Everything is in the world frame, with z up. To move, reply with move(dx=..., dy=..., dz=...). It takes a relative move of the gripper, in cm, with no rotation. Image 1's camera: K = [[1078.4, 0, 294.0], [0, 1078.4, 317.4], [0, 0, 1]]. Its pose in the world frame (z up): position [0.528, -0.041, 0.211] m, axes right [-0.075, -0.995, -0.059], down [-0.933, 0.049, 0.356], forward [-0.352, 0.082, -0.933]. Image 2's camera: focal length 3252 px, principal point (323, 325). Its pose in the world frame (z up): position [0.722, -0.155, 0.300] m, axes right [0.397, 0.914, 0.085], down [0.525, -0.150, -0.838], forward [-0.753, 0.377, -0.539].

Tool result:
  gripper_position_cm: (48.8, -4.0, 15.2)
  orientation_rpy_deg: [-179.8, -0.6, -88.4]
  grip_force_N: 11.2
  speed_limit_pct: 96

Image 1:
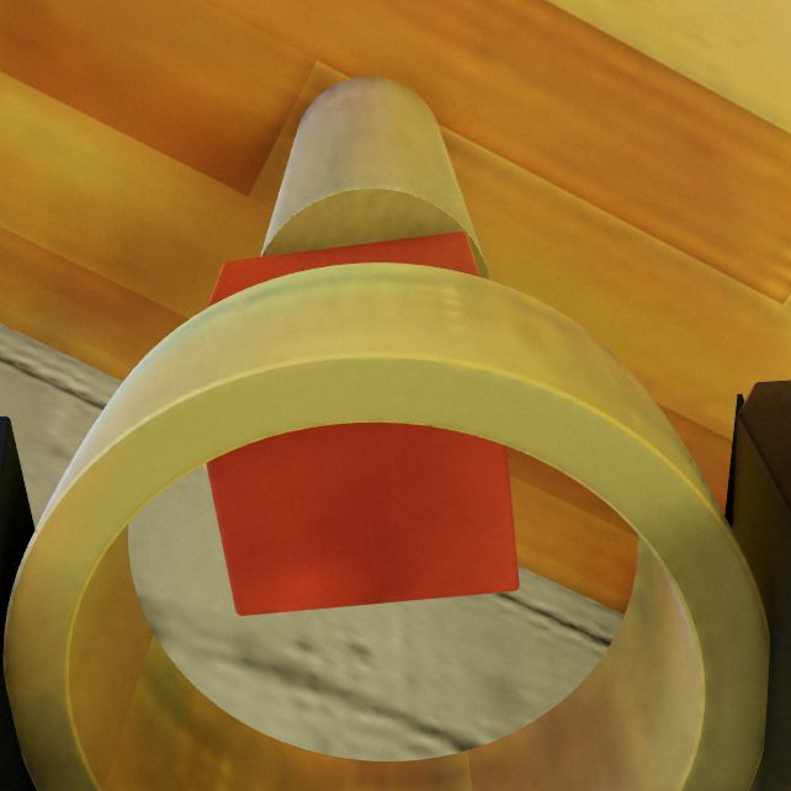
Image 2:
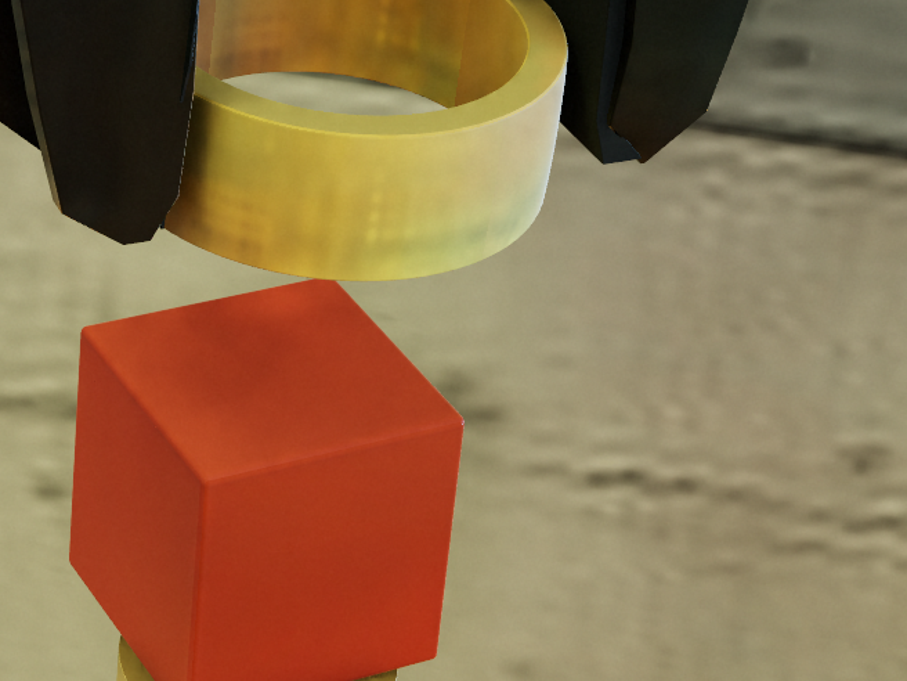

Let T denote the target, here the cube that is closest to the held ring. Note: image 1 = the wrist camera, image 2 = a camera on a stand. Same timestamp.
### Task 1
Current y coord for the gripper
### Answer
-4.0 cm
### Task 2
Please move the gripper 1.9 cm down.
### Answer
move(dx=0.0, dy=0.0, dz=-1.9)
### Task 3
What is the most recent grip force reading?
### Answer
11.2 N
